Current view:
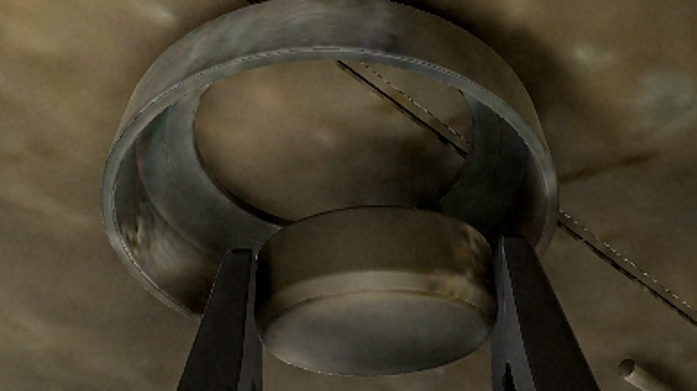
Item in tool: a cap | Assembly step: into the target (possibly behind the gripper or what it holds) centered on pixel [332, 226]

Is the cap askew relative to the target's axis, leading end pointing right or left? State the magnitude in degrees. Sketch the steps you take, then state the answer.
Leading end at (374, 260)
10 mm back along its center line: (376, 331)
If it were straight, that would be at (375, 323)
The difference has a component of 1.5 px right
At about 7.81 px/mm, that's 1.5 / 7.81 = 0.2 mm
Its back end leans asin(0.2 / 10) = 1° that way, so its leading end points left
So: left, 1°
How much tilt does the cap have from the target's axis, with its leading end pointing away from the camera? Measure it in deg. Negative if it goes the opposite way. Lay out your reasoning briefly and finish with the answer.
If it were straight, the cap would be seen about 52° from end-on
It's seen about 64° from end-on
Its back end leans 64 - 52 = 12° away from the camera, so its leading end points towards the camera
So: -12
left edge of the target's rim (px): (116, 226)
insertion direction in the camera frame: [-0.03, -0.70, 0.72]
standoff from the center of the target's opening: 5.6 mm
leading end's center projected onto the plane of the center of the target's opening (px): (373, 229)
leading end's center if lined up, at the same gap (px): (331, 258)
